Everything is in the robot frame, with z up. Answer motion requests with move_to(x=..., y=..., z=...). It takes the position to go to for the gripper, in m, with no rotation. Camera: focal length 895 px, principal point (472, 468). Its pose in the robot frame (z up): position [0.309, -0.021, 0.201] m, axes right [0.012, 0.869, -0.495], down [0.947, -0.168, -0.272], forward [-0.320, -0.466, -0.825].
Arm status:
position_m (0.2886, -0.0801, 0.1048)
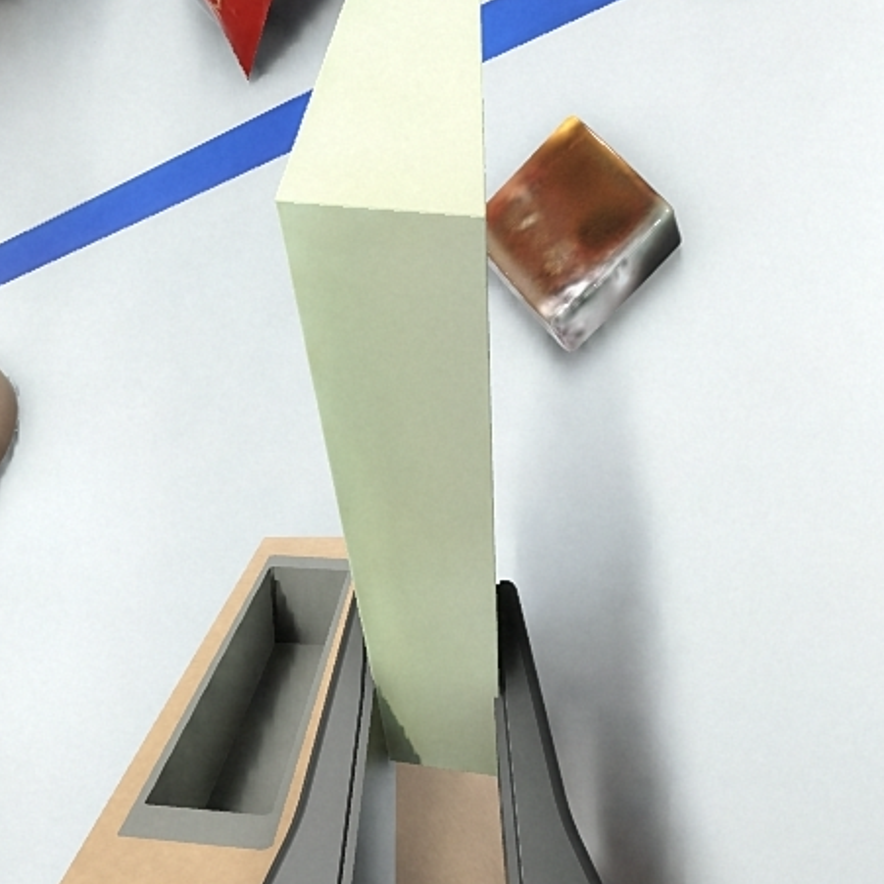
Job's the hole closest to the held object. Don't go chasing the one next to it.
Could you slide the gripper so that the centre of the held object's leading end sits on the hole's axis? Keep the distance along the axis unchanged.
move_to(x=0.2891, y=-0.1050, z=0.1200)
